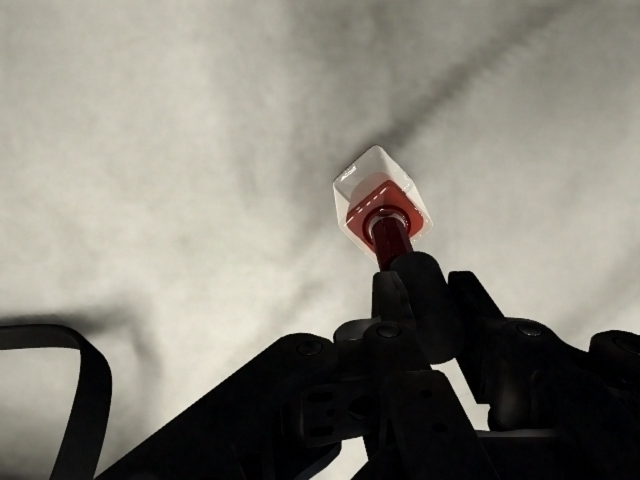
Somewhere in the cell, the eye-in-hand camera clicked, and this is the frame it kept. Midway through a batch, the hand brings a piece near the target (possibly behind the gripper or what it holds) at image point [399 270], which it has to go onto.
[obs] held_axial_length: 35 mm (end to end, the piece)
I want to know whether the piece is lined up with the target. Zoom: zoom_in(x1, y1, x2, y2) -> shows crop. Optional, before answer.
zoom_in(360, 250, 500, 390)
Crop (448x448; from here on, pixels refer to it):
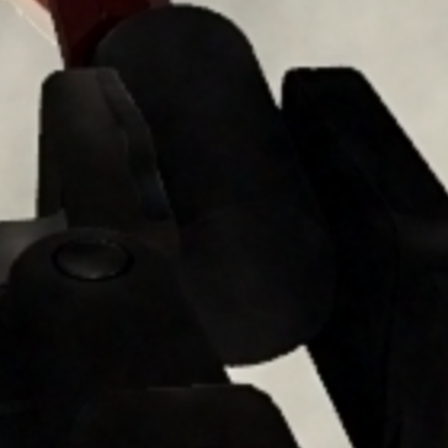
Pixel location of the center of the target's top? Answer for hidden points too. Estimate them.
(127, 66)
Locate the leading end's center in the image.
(171, 77)
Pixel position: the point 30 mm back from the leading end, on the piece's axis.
(231, 256)
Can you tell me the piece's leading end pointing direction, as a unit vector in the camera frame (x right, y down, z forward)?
[-0.02, -0.45, 0.89]
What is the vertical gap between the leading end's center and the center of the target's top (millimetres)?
4 mm
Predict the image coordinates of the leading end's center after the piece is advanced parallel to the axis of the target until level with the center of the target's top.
(164, 55)
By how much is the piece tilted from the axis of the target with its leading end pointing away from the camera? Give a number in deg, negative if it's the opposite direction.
+1
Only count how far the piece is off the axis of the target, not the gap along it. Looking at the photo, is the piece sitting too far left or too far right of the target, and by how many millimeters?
Too far right, 4 mm
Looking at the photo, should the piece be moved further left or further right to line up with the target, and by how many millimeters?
Further left, 4 mm
